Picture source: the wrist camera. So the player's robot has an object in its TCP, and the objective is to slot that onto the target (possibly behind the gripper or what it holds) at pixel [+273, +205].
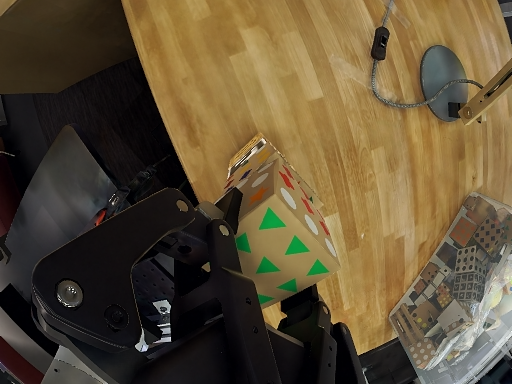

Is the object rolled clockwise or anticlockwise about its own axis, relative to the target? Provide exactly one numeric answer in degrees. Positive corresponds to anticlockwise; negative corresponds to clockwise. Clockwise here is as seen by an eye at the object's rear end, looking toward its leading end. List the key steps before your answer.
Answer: Across its leading end, its midline runs from (238, 229) to (302, 188)
Matched to the target, that would run from (240, 231) to (299, 185)
So it's rolled about 5° clockwise
Final answer: -5
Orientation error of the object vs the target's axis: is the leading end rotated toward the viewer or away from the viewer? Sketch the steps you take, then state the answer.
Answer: Leading end at (268, 210)
50 mm back along its center line: (267, 258)
If it were straight, that would be at (279, 249)
The difference has a component of 6.0 px away from the viewer
At about 1.58 px/mm, that's 6.0 / 1.58 = 3.8 mm
Its rear end leans asin(3.8 / 50) = 4° that way, so its leading end points toward the viewer
Final answer: Toward
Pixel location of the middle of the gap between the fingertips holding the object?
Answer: (263, 231)
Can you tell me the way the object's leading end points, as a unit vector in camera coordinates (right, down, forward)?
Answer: [0.06, -0.43, 0.90]
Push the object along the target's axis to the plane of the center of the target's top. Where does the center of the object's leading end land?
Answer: (267, 206)
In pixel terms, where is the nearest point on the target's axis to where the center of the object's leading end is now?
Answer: (274, 209)
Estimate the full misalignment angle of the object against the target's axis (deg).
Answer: 9
